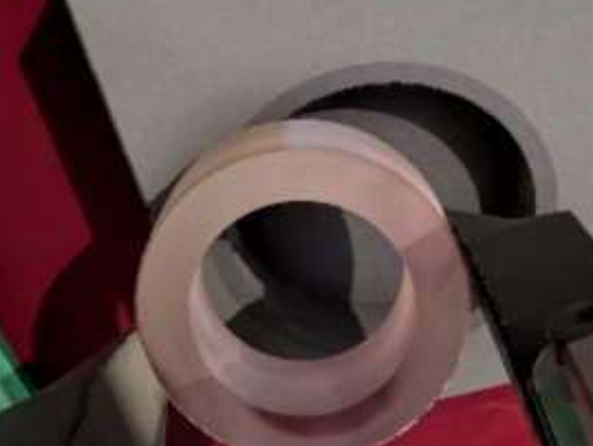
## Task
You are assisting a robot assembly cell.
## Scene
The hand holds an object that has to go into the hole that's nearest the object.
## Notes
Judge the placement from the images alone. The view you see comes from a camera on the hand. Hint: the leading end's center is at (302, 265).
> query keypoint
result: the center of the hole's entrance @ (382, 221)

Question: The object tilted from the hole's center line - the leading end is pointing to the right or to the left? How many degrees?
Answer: 1° right

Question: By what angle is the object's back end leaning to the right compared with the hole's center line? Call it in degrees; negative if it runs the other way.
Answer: -1

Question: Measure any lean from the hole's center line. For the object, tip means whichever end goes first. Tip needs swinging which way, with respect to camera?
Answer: Toward the camera.
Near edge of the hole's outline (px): (363, 84)
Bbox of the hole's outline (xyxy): [228, 83, 536, 341]
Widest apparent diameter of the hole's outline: 309 px
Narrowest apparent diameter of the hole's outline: 256 px
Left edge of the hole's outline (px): (230, 244)
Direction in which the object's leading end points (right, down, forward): [0.03, -0.20, 0.98]
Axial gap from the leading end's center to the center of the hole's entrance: 9.5 mm
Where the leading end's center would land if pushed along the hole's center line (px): (298, 227)
